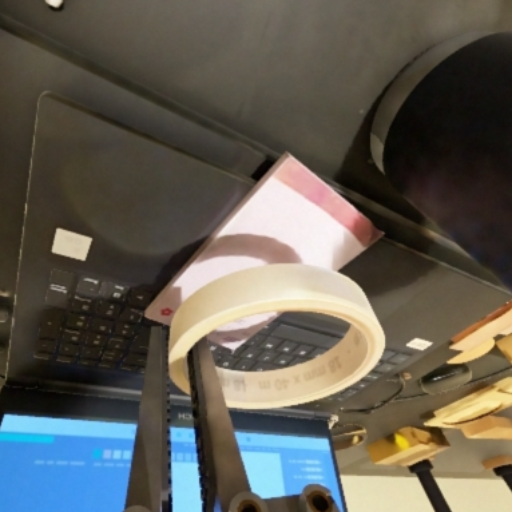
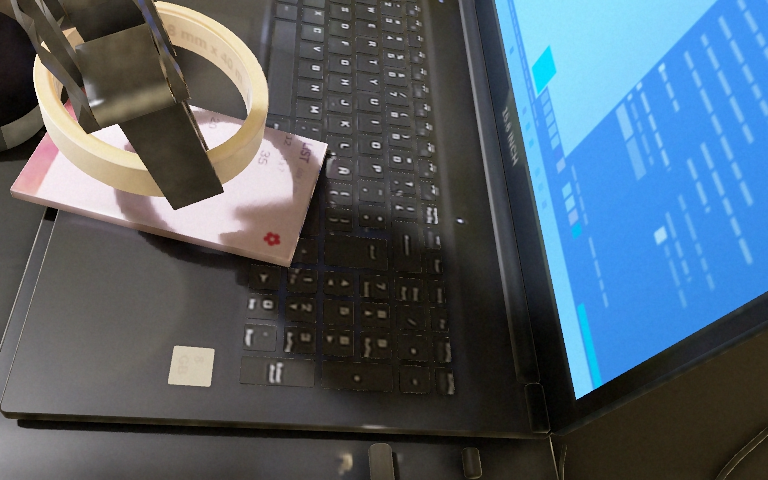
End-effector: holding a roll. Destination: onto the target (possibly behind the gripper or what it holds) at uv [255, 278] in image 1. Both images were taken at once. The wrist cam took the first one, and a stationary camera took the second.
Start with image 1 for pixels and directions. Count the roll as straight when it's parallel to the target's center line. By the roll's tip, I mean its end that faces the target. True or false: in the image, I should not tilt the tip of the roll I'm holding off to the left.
False
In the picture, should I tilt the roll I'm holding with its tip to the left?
Yes
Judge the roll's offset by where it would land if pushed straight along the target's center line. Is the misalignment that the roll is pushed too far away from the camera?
No
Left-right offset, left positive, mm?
1.9 mm
